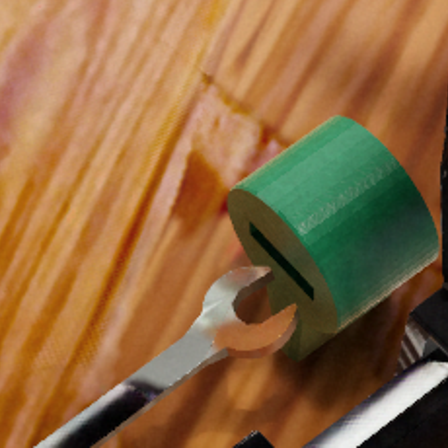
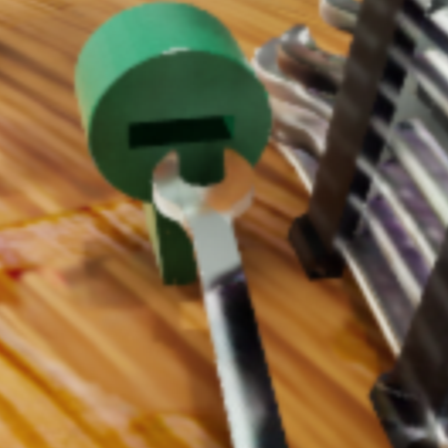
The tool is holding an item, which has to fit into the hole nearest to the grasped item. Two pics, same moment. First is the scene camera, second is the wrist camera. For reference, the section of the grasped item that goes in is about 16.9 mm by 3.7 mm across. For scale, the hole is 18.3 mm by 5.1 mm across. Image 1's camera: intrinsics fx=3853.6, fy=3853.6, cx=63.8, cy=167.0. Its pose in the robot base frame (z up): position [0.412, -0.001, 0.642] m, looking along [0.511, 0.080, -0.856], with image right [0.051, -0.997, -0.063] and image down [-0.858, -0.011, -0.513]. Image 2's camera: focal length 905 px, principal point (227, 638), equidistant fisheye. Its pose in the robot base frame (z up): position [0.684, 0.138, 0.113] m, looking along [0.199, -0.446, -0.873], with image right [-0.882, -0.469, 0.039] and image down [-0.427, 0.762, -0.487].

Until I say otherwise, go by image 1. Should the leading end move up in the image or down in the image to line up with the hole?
Up

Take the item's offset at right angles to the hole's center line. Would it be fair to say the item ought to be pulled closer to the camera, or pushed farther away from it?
pulled

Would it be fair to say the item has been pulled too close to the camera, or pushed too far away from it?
pushed

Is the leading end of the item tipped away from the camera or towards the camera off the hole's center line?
Towards

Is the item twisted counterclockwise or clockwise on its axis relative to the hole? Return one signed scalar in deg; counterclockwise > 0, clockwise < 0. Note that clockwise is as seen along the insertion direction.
3

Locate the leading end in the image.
(285, 288)

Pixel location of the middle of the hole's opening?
(281, 261)

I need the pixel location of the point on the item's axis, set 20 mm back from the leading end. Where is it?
(196, 352)

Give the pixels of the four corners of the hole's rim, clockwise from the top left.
(249, 220), (314, 288), (314, 302), (250, 234)

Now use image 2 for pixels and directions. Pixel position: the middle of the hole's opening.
(181, 131)

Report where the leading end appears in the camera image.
(198, 156)

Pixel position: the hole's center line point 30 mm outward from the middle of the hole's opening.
(218, 225)

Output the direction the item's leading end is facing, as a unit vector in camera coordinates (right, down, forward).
[-0.15, -0.93, 0.34]

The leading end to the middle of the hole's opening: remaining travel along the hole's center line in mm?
1.5 mm

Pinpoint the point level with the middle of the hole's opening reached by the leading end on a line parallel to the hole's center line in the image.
(196, 152)

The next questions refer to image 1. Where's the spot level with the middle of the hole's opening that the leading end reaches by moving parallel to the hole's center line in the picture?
(291, 283)
